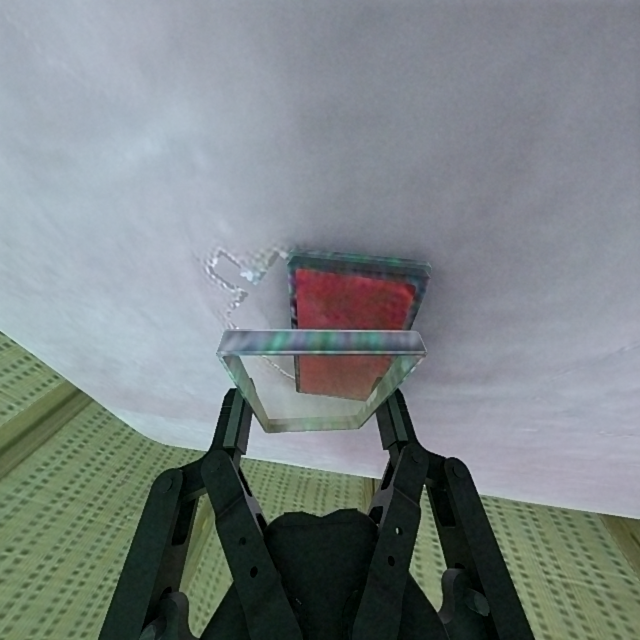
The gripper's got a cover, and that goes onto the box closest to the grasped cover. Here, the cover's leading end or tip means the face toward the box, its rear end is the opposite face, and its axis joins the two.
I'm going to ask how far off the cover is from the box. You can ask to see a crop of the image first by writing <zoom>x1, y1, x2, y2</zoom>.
<zoom>180, 150, 510, 480</zoom>
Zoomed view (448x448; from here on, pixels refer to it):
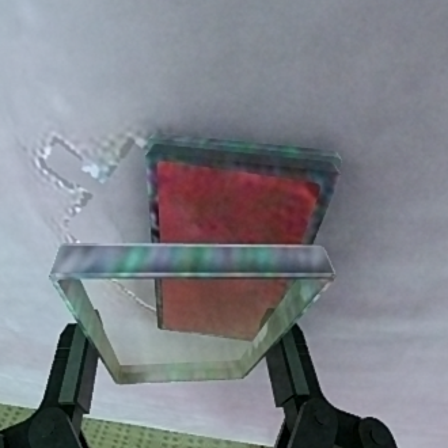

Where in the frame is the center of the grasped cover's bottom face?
(185, 326)

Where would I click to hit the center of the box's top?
(222, 273)

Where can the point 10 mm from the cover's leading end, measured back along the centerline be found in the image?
(186, 349)

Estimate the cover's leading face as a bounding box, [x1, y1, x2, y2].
[55, 242, 328, 366]

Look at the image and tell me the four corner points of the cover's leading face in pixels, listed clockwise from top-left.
(55, 242), (328, 244), (242, 363), (117, 366)

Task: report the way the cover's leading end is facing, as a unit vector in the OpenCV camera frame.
[-0.04, -0.77, 0.64]

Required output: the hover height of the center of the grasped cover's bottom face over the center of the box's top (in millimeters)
28 mm

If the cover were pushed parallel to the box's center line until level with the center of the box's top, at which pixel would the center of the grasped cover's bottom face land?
(195, 282)

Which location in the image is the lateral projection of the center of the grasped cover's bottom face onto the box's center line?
(217, 319)

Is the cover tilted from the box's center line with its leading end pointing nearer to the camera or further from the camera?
Nearer

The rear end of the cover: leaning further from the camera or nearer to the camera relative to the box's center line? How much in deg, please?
Further, 12°

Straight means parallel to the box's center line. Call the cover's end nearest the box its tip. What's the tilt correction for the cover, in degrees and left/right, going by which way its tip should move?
13° right

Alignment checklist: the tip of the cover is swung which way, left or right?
left

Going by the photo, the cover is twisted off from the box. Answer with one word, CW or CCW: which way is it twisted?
CW

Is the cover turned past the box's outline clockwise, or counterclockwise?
clockwise

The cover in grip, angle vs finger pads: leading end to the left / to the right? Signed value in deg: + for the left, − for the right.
0

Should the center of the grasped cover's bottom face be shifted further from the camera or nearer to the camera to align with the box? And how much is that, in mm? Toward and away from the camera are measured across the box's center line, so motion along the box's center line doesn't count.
Nearer, 11 mm

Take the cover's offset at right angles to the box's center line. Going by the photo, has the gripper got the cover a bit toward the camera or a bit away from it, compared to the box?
A bit away from the camera, 11 mm.
